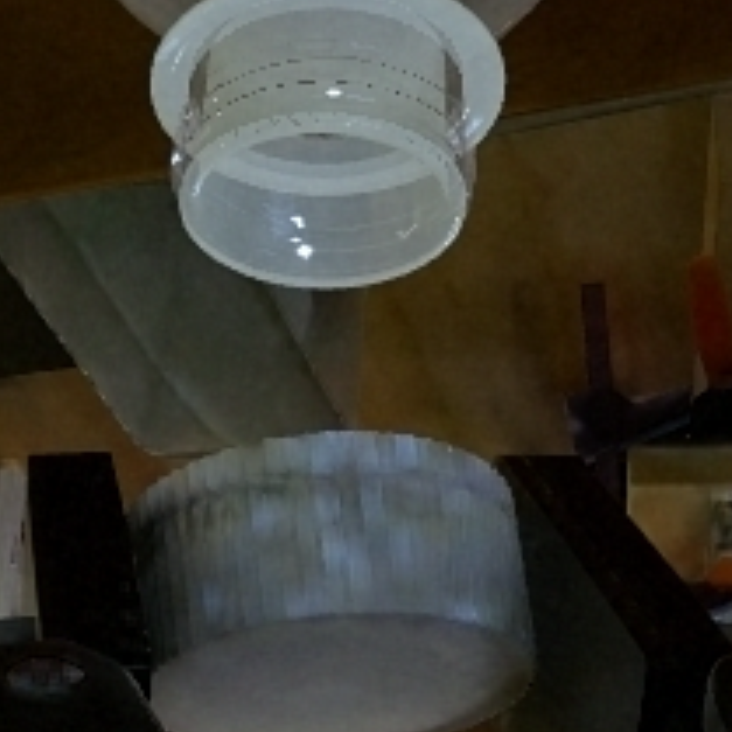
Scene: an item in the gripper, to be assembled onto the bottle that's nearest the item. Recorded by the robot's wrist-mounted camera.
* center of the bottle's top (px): (320, 212)
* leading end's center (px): (312, 519)
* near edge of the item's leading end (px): (317, 427)
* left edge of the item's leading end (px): (120, 534)
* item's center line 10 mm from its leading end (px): (328, 635)
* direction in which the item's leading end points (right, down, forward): [0.00, -0.85, 0.52]
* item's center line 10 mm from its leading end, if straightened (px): (308, 634)
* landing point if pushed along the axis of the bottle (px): (325, 185)
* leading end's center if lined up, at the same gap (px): (307, 542)

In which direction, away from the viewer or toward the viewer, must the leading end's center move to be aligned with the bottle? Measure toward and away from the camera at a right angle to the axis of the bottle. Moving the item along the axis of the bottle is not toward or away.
away

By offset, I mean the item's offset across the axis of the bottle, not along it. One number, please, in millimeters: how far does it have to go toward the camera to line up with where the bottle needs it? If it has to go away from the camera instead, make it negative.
-4.0 mm

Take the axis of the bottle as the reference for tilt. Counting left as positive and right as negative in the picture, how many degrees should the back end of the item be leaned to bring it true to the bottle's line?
9°

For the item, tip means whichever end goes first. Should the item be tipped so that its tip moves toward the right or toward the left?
Its tip should move toward the right.
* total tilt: 9°
